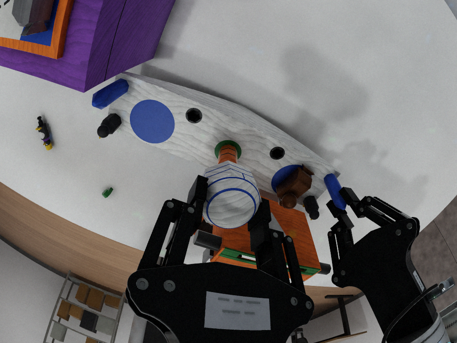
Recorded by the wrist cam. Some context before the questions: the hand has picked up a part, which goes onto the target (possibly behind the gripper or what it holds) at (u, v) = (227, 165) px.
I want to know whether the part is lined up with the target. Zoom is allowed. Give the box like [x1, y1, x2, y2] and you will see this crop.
[170, 110, 290, 230]
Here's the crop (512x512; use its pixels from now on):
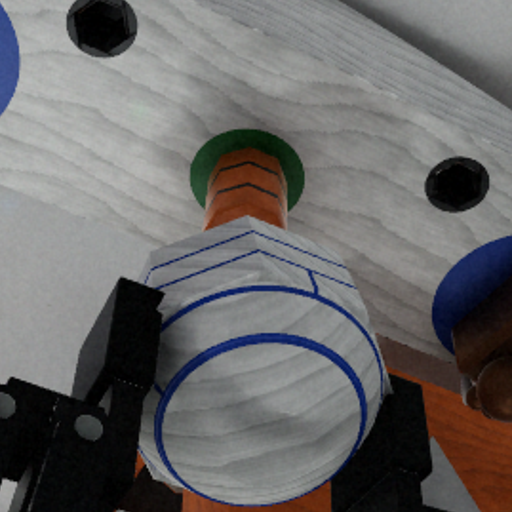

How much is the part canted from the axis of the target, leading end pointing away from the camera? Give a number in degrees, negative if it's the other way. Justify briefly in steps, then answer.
Leading end at (240, 332)
30 mm back along its center line: (266, 445)
If it were straight, that would be at (232, 478)
The difference has a component of 29.3 px toward the camera
At about 4.71 px/mm, that's 29.3 / 4.71 = 6.2 mm
Its back end leans asin(6.2 / 30) = 12° that way, so its leading end points away from the camera
Final answer: 12

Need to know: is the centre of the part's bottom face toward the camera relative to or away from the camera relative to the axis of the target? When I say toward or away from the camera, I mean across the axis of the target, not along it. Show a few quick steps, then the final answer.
Leading end at (240, 332), target at (244, 238)
Gap along the axis ≈ 29.9 mm
Pushed straight on, it lands at (246, 225)
Its miss has a component of 13.2 px toward the camera
Scale that way ≈ 4.33 px/mm
Offset = 13.2 / 4.33 = 3.0 mm
Final answer: Toward

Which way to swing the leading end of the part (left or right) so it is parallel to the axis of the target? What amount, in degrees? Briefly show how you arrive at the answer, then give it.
Leading end at (240, 332)
30 mm back along its center line: (266, 445)
If it were straight, that would be at (232, 478)
The difference has a component of 31.9 px right
At about 7.42 px/mm, that's 31.9 / 7.42 = 4.3 mm
Its back end leans asin(4.3 / 30) = 8° that way, so its leading end points left
Final answer: Right, 8 deg

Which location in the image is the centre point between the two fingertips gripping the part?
(252, 369)

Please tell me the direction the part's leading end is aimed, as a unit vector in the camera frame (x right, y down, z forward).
[-0.12, -0.44, 0.89]

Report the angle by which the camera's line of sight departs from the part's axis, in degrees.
31 deg
